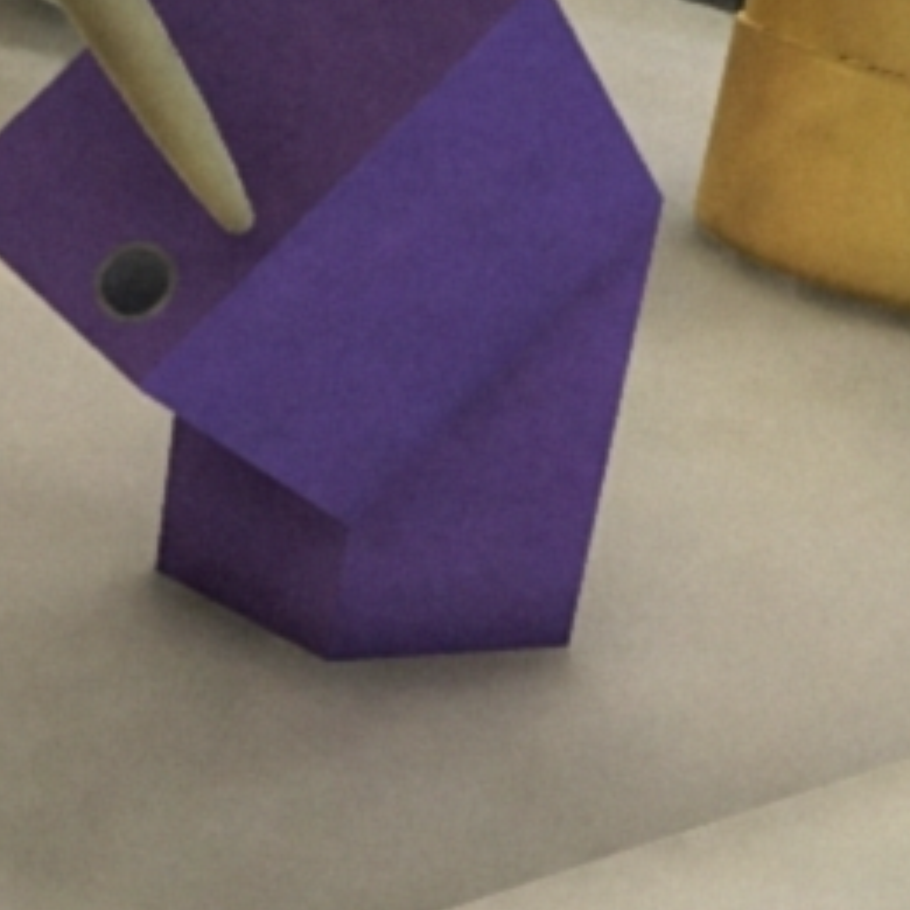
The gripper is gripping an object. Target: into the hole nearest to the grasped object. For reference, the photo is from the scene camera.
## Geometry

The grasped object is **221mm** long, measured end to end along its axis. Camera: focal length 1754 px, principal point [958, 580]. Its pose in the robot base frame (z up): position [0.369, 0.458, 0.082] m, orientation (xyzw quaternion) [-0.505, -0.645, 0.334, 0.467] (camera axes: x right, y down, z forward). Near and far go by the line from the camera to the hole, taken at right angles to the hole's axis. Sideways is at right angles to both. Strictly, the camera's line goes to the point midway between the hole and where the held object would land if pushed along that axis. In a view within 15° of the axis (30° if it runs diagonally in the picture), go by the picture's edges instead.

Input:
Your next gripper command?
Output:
Swing the object's tail end 8° down in the image and 9° away from the camera, pivoting on its leading end. Move the object 0.0084 m down in the image and 0.0044 m away from the camera. Then guide it straight in.
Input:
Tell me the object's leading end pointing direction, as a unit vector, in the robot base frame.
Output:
[-0.81, -0.02, -0.58]
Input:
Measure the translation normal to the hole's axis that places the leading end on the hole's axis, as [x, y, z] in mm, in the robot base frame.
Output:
[1.9, -7.4, -5.6]
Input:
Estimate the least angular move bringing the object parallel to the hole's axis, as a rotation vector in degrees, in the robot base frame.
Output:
[7, 3, -9]
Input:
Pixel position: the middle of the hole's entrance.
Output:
[135, 282]
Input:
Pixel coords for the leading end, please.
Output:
[239, 222]
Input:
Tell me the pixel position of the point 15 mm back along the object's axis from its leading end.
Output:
[178, 122]
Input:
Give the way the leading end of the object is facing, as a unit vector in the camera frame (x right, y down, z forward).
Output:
[-0.13, 0.24, 0.96]
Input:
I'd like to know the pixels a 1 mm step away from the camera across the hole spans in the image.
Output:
11.6
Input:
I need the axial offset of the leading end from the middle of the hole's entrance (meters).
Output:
0.0019
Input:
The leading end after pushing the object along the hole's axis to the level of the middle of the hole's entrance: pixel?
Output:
[251, 233]
